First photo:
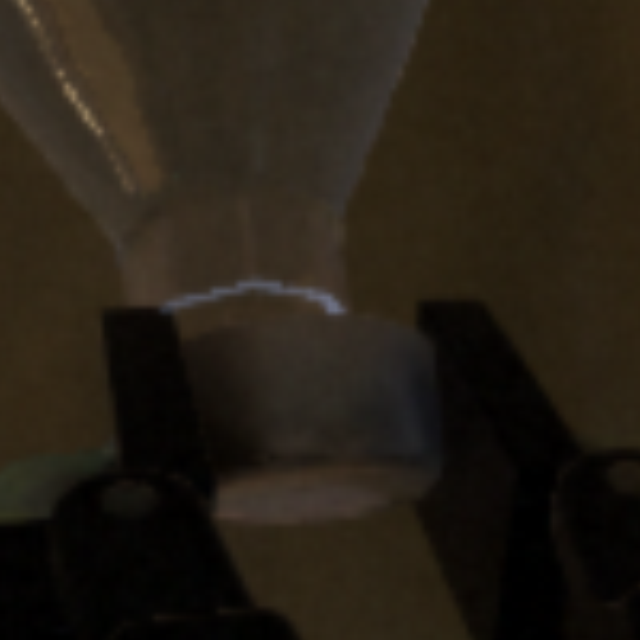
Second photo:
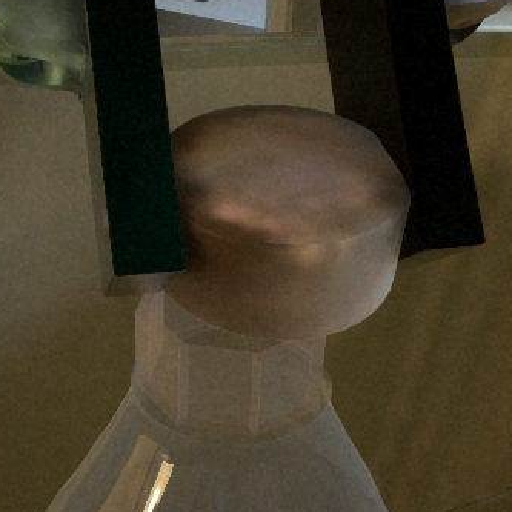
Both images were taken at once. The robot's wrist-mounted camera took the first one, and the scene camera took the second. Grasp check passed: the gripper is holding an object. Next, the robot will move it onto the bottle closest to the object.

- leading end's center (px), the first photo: [296, 357]
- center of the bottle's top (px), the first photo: [242, 339]
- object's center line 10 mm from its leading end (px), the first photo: [303, 454]
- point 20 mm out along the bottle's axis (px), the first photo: [264, 520]
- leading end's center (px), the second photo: [269, 262]
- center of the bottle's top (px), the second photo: [233, 303]
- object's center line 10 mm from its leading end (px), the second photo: [276, 192]
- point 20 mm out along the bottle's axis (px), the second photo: [240, 143]
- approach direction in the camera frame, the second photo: [0.00, 0.89, 0.45]
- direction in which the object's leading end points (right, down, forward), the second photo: [0.00, 0.80, 0.60]
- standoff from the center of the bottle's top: 3.6 mm
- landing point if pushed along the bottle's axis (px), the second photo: [267, 289]
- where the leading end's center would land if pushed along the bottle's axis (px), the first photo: [292, 325]

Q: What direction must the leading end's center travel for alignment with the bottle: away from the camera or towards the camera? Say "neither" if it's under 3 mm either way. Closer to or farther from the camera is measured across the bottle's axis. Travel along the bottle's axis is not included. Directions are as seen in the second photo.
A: towards

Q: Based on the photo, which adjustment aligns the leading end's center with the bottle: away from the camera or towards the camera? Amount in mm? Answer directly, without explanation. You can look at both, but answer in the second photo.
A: towards, 3.7 mm

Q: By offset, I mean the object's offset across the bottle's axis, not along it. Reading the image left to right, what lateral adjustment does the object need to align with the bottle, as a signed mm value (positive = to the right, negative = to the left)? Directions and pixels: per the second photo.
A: -3.9 mm

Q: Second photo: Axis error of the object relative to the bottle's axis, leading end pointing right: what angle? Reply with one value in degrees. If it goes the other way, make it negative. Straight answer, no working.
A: -2

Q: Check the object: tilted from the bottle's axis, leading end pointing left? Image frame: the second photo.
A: yes

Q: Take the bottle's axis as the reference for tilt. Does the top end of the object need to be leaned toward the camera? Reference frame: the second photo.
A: No

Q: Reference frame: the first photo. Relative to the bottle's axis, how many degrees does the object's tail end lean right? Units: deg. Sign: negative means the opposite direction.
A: -3
